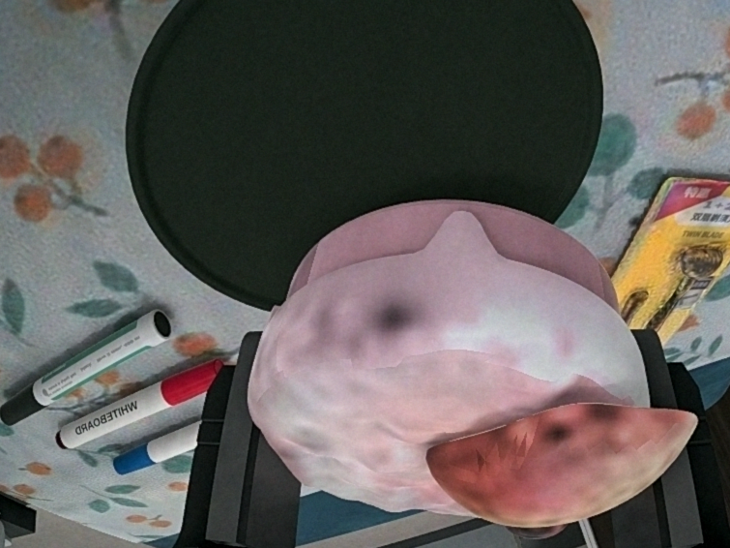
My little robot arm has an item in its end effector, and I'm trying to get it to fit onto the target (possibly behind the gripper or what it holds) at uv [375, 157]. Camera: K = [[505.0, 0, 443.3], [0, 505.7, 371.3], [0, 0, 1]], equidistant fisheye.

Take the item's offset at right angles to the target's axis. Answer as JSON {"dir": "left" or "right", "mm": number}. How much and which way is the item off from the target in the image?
{"dir": "right", "mm": 4}

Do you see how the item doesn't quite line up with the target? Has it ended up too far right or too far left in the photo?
It's ended up too far right.

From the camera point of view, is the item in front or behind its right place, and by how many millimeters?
Behind, 29 mm

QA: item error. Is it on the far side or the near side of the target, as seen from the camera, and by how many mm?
Far side, 29 mm

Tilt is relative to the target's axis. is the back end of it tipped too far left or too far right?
left
